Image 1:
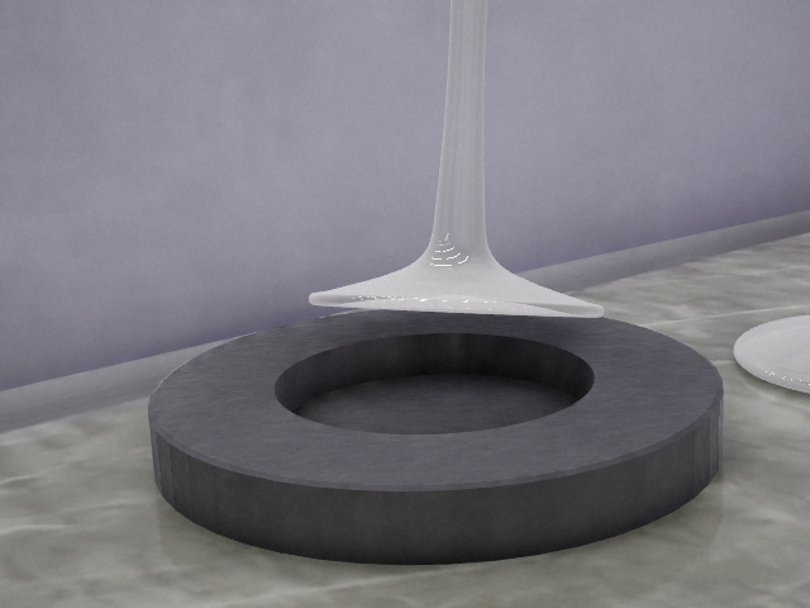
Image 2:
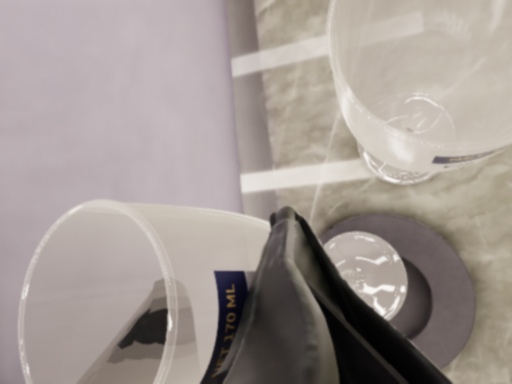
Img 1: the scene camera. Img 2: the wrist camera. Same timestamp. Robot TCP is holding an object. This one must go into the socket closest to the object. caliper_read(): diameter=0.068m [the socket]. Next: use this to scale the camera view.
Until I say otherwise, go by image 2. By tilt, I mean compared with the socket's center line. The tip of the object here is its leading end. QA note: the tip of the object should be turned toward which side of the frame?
Left
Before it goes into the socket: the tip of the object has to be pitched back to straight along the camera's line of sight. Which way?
Toward the lens
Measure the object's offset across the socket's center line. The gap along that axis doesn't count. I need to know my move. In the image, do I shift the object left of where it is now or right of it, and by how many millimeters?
Right of it, 17.6 mm
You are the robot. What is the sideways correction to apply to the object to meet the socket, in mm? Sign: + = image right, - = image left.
+17.6 mm
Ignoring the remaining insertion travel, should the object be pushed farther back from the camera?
Yes.
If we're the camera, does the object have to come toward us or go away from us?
away from us
